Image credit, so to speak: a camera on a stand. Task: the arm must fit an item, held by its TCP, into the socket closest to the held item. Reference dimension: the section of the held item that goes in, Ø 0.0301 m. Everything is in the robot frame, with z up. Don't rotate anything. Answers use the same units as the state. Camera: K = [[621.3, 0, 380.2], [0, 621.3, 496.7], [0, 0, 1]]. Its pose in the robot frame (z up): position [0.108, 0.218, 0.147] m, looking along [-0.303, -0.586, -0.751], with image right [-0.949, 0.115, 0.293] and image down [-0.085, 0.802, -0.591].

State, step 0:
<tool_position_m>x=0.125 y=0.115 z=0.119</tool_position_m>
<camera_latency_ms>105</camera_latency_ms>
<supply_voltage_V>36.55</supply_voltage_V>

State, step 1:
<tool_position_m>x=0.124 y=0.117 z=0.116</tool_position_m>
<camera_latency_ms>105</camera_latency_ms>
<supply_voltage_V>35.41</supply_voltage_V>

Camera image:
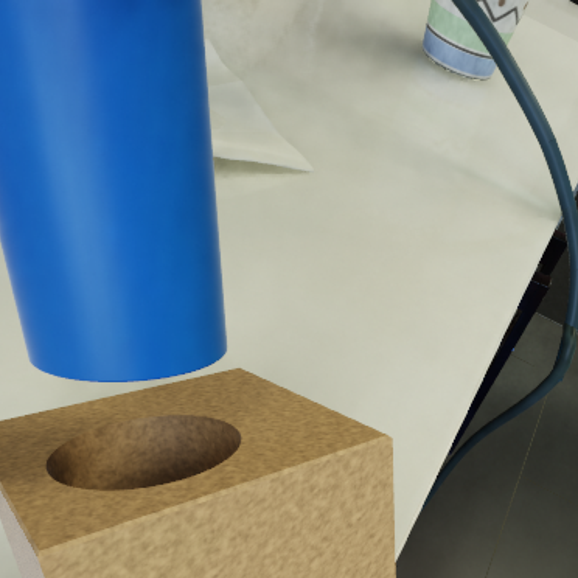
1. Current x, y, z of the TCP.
x=0.124 y=0.117 z=0.116
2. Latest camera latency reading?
105 ms
